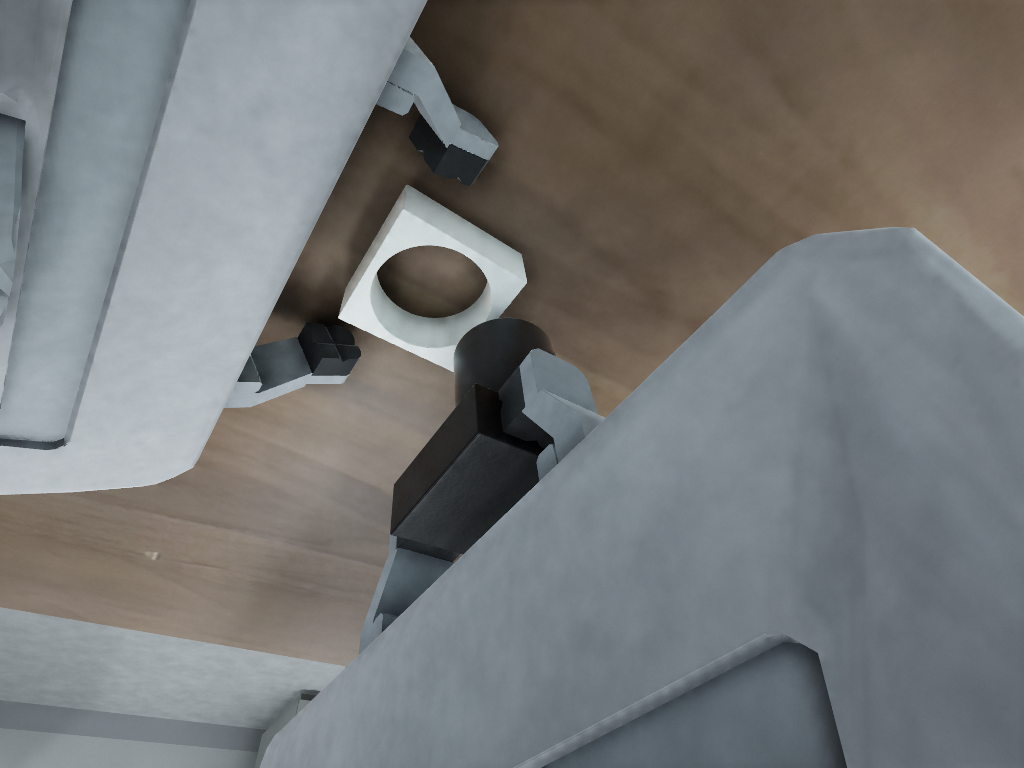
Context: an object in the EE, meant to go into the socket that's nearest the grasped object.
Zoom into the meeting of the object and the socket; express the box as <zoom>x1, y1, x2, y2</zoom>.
<zoom>270, 150, 710, 590</zoom>
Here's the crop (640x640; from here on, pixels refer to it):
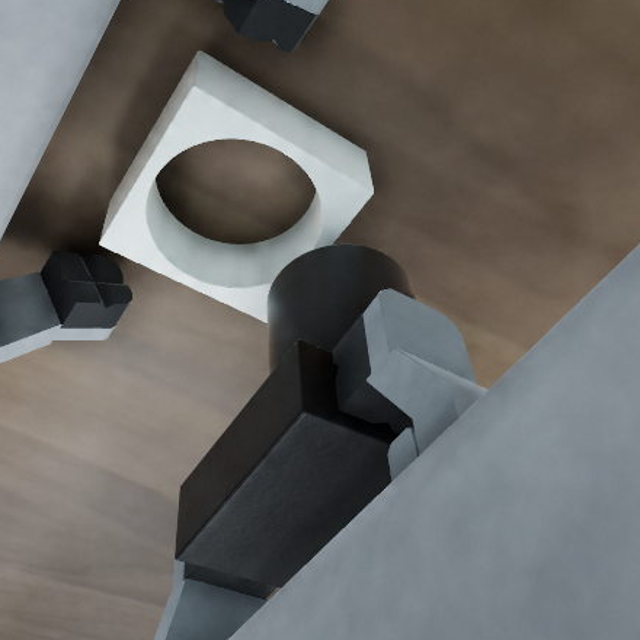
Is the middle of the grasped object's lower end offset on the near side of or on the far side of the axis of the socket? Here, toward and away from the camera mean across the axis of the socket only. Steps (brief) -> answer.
Leading end at [340, 303], socket at [235, 218]
Gap along the axis ≈ 9.7 mm
Pushed straight in, it lands at [337, 279]
Its miss has a component of 64.8 px to the far side
Scale that way ≈ 3.37 px/mm
Offset = 64.8 / 3.37 = 19.2 mm
=> far side
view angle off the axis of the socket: 33°
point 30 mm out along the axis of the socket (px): [232, 297]
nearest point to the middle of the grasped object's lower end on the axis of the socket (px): [234, 242]
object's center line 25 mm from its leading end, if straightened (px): [348, 374]
